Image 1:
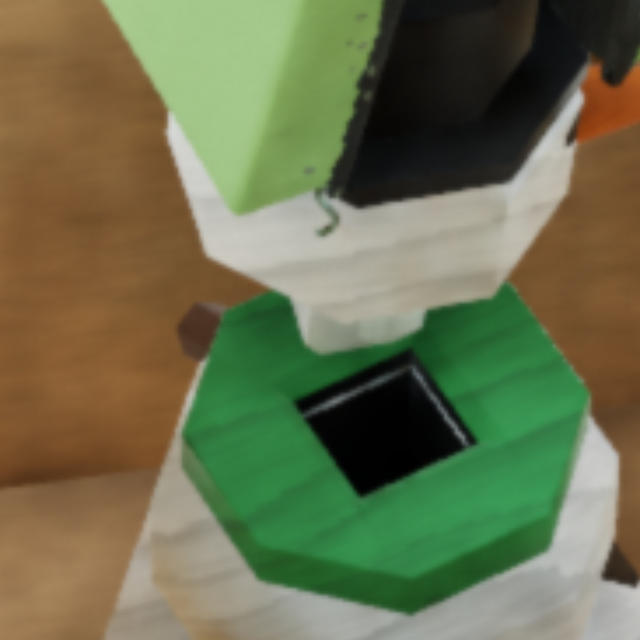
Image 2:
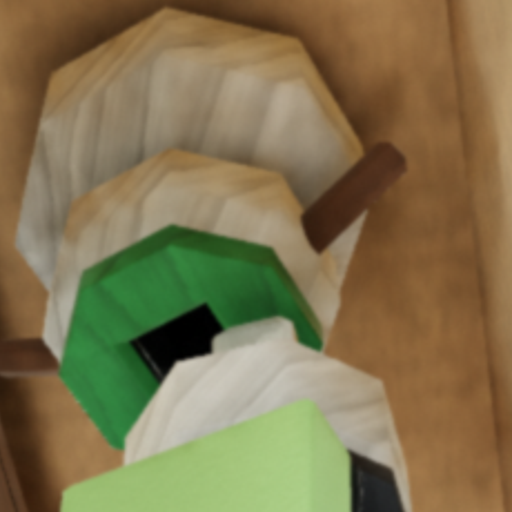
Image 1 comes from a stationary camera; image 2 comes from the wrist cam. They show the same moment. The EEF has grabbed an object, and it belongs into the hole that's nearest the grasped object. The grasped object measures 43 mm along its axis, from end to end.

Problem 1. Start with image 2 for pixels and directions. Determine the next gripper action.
Tilt the object's back end 4° to the near side, pivoting on its leading end. Twist it 14° counterclockwise, as seen from its back end. Shift the object 7 mm left and 3 mm to the far side. Then slide it straight in.
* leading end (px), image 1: [345, 316]
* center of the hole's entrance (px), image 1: [385, 411]
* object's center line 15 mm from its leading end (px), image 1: [364, 181]
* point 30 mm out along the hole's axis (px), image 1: [388, 135]
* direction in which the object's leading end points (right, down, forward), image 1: [-0.08, 0.56, 0.83]
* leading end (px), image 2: [261, 342]
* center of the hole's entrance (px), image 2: [189, 361]
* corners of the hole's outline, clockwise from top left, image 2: [119, 346], [208, 300], [259, 377], [172, 419]
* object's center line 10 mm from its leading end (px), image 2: [263, 404]
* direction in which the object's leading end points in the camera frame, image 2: [0.04, -0.62, 0.79]
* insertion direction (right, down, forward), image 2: [0.04, -0.55, 0.83]
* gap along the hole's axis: 1 mm
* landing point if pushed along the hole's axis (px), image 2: [261, 338]
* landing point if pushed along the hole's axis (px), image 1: [345, 323]
